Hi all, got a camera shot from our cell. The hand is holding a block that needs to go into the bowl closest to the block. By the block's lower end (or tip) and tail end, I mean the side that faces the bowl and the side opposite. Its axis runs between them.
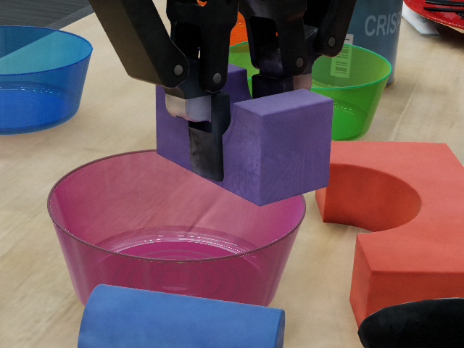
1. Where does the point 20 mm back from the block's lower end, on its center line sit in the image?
[239, 126]

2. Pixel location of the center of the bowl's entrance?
[177, 197]

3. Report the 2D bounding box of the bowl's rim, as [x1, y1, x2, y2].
[50, 149, 303, 259]

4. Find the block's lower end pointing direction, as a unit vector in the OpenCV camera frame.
[-0.02, 0.93, 0.37]

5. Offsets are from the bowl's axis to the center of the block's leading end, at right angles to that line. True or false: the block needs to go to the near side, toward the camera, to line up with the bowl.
False

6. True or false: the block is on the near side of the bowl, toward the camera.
True

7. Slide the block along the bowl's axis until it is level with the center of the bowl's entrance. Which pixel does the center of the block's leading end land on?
[236, 218]

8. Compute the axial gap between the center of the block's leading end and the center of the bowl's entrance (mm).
23.5

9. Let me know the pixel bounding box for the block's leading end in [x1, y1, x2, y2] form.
[155, 138, 329, 208]

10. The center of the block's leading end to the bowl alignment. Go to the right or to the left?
Left

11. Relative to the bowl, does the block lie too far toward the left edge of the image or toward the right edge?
It lies too far toward the right edge.

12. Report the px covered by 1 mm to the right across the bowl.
2.2

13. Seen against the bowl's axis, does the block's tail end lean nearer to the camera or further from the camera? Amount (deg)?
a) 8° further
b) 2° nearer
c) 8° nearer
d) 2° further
d

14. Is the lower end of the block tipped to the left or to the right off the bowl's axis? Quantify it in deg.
1° right

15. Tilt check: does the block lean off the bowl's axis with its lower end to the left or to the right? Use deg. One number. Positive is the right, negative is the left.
1

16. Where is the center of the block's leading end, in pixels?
[238, 169]
